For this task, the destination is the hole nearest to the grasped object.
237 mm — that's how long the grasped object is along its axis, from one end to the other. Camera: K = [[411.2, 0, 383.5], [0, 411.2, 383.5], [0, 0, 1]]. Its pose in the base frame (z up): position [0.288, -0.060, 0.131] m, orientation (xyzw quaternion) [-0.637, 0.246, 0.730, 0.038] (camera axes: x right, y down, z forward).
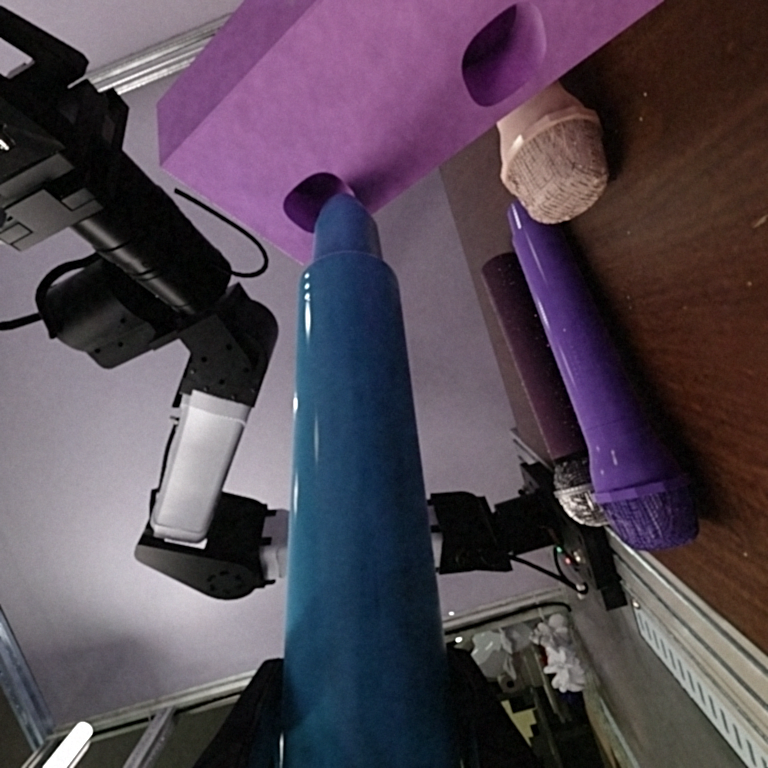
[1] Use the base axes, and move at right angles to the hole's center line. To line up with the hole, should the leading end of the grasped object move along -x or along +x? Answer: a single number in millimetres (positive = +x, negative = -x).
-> 4

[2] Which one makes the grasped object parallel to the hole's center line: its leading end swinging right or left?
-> Left

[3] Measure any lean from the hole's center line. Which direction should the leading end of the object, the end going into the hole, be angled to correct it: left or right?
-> left

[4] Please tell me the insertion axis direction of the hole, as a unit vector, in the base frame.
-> [0.00, 1.00, 0.00]

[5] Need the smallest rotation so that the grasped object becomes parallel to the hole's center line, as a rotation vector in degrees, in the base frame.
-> [10, 0, -5]

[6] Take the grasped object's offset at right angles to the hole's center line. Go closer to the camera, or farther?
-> Closer.

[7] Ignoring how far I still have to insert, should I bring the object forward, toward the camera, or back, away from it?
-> I should bring it forward.

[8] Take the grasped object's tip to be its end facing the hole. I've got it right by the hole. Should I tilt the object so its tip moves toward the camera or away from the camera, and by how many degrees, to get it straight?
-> Tip toward the camera, 5°

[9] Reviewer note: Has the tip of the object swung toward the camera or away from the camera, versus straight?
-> The tip has swung 5° away from the camera.
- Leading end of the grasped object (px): (346, 212)
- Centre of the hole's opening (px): (320, 205)
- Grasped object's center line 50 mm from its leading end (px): (351, 322)
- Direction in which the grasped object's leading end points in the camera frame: [-0.07, -0.88, 0.47]
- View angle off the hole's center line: 41°
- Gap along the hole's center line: 4 mm
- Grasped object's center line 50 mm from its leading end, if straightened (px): (380, 323)
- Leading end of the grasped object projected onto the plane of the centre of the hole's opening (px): (343, 205)
